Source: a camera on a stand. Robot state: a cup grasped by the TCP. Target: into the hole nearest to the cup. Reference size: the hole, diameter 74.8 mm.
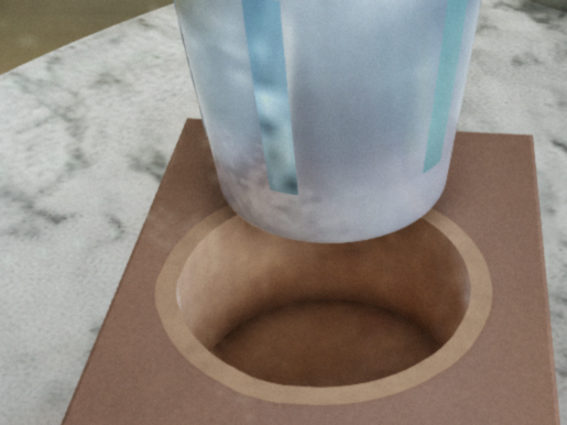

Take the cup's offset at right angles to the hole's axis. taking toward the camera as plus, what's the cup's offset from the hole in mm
-43.5 mm

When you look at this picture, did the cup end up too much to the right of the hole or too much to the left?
right

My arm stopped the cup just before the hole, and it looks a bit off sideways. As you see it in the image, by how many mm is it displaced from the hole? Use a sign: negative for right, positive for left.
-2.4 mm
